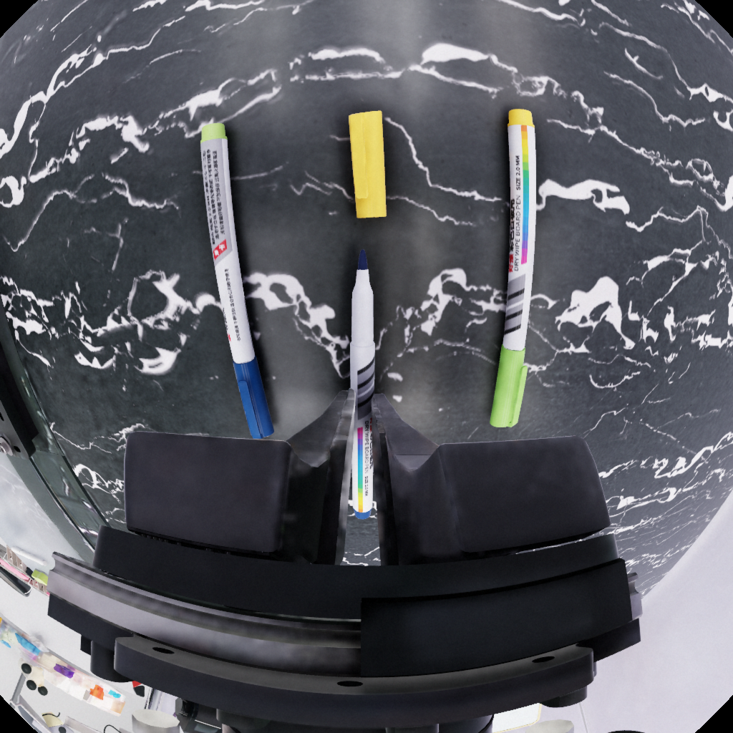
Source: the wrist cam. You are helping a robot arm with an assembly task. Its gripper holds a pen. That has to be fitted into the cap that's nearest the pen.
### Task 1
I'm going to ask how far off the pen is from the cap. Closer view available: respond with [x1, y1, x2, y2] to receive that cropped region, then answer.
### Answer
[270, 170, 430, 330]
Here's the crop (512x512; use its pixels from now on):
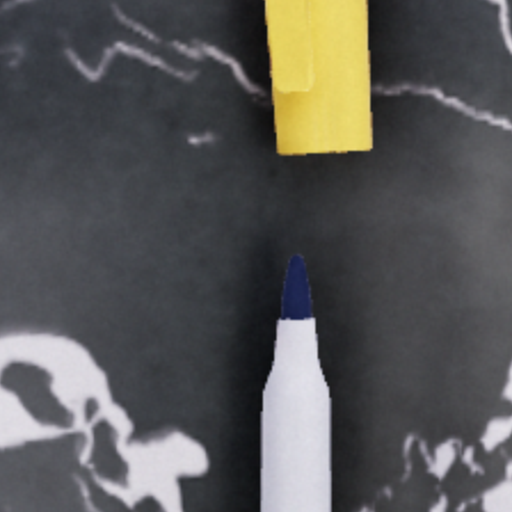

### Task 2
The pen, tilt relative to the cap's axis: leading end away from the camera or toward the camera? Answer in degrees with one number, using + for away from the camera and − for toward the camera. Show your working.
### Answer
Leading end at (296, 254)
20 mm back along its center line: (296, 421)
If it were straight, that would be at (307, 418)
The difference has a component of 2.1 px toward the camera
At about 2.27 px/mm, that's 2.1 / 2.27 = 0.9 mm
Its rear end leans asin(0.9 / 20) = 3° that way, so its leading end points away from the camera
Answer: 3

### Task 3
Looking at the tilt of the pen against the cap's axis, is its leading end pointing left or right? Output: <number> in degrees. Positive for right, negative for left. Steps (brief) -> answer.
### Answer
Leading end at (296, 254)
20 mm back along its center line: (296, 421)
If it were straight, that would be at (307, 418)
The difference has a component of 11.0 px left
At about 8.35 px/mm, that's 11.0 / 8.35 = 1.3 mm
Its rear end leans asin(1.3 / 20) = 4° that way, so its leading end points right
Answer: 4

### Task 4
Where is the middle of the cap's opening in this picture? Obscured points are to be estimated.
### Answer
(324, 151)

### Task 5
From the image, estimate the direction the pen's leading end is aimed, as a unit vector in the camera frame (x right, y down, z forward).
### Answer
[0.01, -0.91, -0.41]

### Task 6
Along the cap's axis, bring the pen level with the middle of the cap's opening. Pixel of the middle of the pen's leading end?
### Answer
(290, 153)
